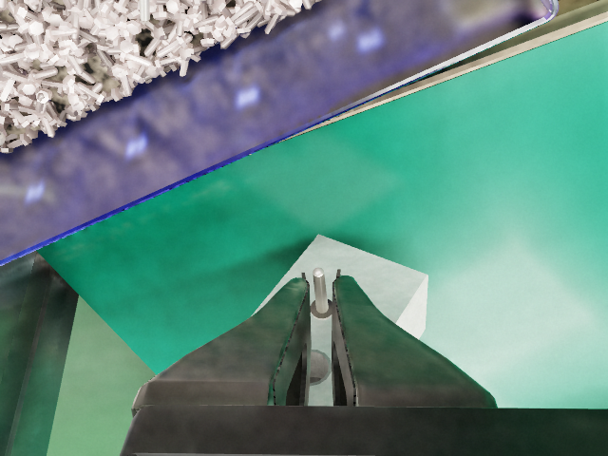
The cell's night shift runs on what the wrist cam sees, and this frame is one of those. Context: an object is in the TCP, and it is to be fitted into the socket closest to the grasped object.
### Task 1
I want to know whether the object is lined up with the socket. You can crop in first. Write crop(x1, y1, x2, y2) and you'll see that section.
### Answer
crop(250, 250, 440, 440)
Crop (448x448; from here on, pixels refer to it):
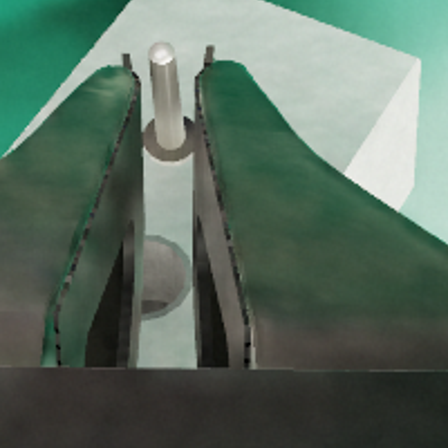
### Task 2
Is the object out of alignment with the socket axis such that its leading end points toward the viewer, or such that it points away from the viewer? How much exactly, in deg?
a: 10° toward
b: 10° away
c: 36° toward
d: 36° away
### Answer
b
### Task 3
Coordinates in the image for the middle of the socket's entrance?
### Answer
(141, 276)
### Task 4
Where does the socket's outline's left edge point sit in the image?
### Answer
(96, 281)
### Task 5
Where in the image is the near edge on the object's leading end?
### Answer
(175, 172)
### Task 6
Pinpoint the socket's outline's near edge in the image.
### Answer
(145, 314)
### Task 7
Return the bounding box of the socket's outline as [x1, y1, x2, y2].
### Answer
[97, 240, 185, 314]
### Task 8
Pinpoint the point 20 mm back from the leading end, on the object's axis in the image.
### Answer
(160, 45)
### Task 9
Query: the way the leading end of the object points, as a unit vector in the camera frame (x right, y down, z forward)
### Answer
[0.07, 0.59, 0.81]
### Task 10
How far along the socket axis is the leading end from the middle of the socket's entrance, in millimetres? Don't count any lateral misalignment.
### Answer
22 mm
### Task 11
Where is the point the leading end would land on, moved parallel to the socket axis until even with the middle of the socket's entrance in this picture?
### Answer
(184, 272)
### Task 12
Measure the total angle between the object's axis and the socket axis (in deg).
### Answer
10°
